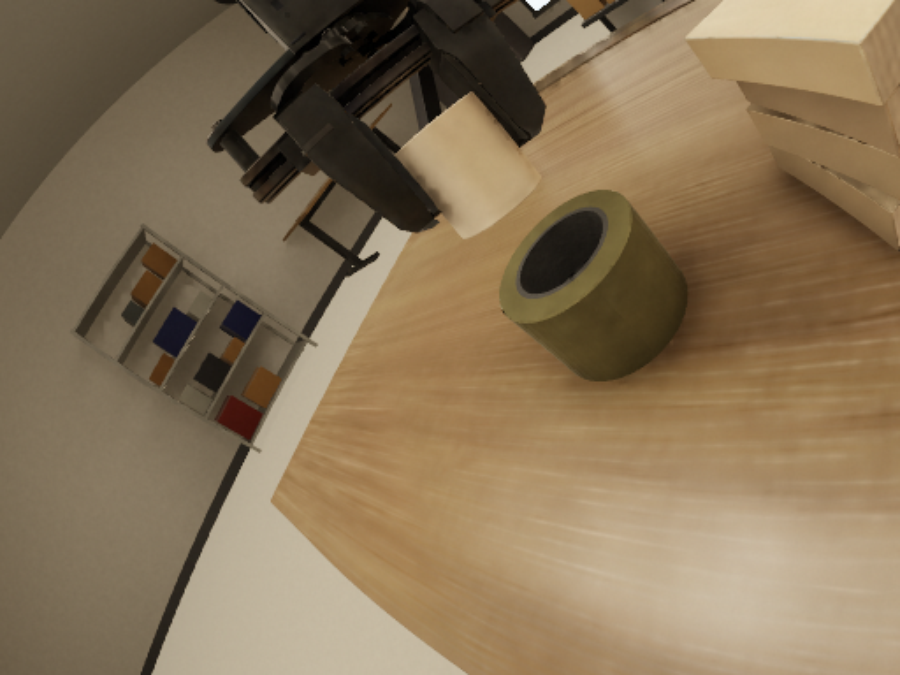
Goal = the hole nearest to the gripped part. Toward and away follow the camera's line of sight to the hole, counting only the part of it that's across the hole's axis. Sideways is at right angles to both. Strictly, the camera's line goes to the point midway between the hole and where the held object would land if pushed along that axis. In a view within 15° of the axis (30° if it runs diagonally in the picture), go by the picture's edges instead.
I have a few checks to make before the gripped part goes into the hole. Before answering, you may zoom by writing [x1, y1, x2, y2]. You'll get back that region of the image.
[350, 10, 680, 340]
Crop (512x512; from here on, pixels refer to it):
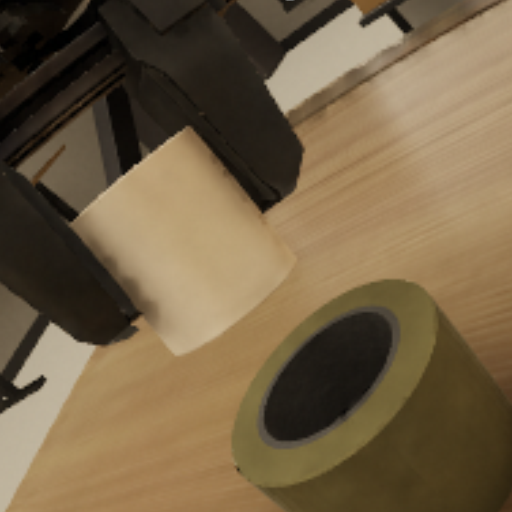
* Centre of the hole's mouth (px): (325, 374)
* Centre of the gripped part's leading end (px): (234, 305)
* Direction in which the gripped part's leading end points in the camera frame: [0.64, 0.69, 0.33]
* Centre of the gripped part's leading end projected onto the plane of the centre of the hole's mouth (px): (313, 381)
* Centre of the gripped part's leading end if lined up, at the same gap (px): (246, 297)
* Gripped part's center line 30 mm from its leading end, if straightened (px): (114, 198)
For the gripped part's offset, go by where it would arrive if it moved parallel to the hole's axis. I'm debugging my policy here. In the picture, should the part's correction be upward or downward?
Upward
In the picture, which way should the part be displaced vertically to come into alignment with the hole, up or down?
Up
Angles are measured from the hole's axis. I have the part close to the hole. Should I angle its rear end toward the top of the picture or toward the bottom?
Bottom
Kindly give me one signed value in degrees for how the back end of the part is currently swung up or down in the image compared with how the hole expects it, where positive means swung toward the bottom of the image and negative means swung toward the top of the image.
-8°
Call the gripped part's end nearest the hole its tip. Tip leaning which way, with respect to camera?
Toward the camera.
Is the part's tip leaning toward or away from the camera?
It's leaning toward the camera.
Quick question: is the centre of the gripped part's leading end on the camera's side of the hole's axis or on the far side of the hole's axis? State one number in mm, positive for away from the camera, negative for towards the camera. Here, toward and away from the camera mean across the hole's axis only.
1
